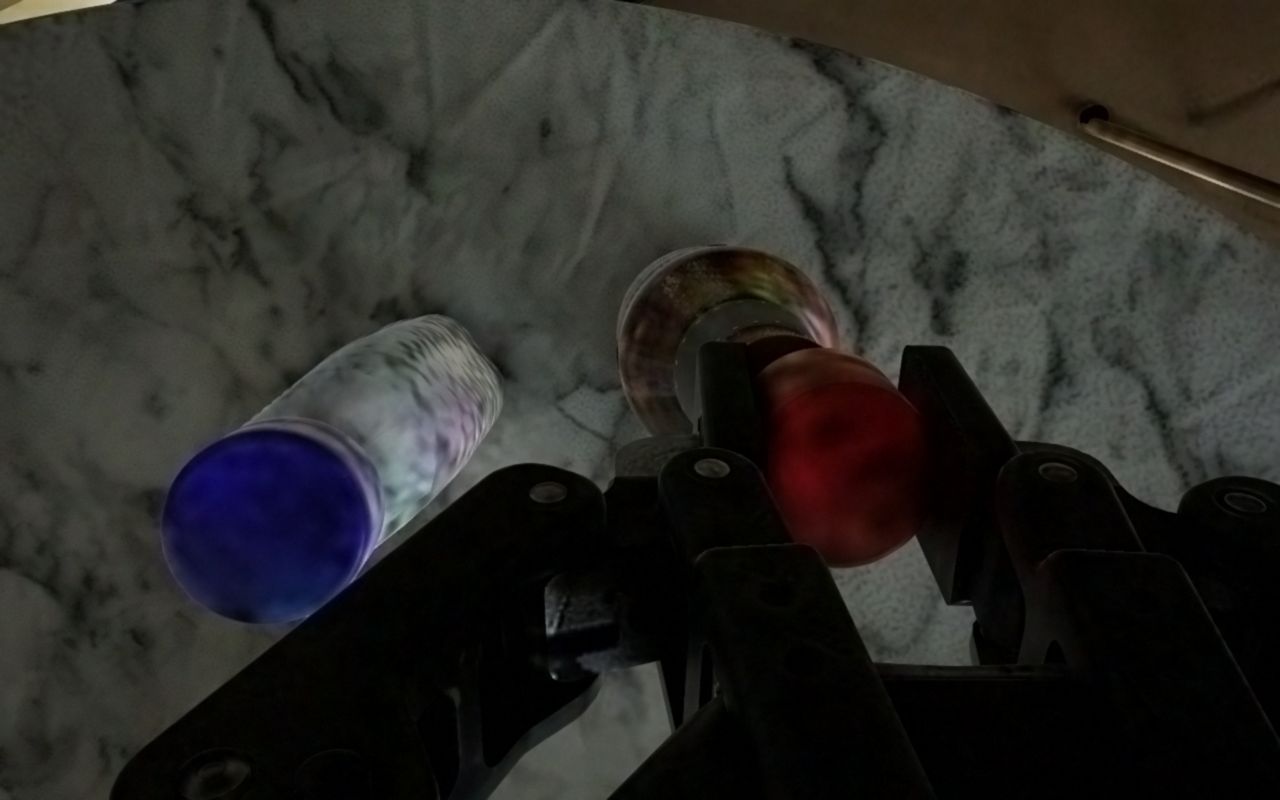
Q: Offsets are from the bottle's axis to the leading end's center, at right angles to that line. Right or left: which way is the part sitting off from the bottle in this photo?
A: right

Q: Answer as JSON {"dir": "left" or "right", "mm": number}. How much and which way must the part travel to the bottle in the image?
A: {"dir": "left", "mm": 4.8}

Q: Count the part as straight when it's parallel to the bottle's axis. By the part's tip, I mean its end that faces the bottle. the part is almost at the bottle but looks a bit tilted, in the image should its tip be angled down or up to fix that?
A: its tip should be angled down.

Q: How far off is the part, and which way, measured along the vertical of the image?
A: 3.7 mm toward the bottom
